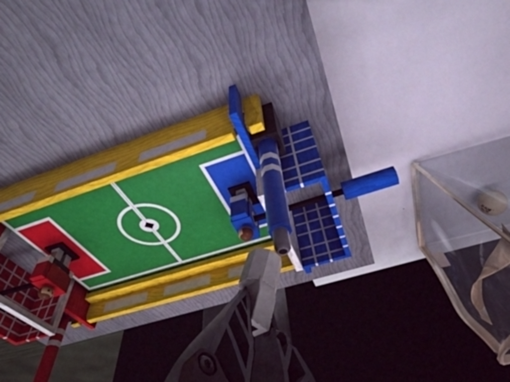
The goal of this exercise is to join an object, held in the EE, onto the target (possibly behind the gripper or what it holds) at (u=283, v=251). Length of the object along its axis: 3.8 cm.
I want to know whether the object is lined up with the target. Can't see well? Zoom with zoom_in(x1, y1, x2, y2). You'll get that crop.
zoom_in(210, 220, 310, 320)
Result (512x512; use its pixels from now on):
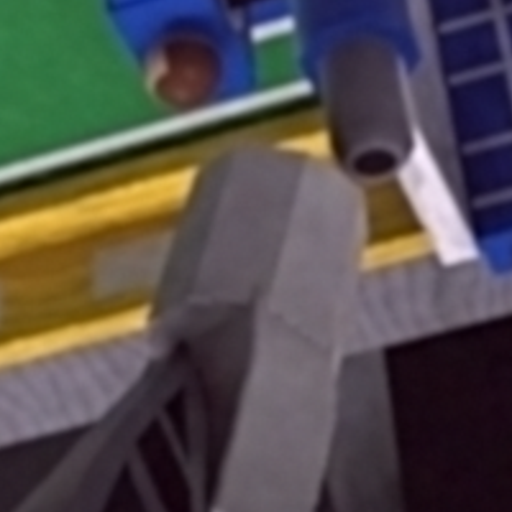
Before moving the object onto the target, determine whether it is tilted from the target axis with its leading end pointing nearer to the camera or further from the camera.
further
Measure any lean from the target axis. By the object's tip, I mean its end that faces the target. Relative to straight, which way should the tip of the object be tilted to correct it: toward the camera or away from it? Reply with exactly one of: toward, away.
toward
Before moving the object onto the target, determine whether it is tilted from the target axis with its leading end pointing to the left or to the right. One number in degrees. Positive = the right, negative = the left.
16.5
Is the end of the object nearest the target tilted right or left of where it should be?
right
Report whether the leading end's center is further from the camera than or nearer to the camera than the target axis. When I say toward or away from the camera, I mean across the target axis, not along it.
nearer
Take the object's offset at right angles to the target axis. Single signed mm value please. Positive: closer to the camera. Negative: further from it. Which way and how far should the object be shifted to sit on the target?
-3.0
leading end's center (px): [281, 201]
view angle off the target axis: 52.3°
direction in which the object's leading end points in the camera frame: [0.23, -0.63, 0.74]
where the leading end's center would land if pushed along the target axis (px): [277, 154]
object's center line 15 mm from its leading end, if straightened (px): [295, 340]
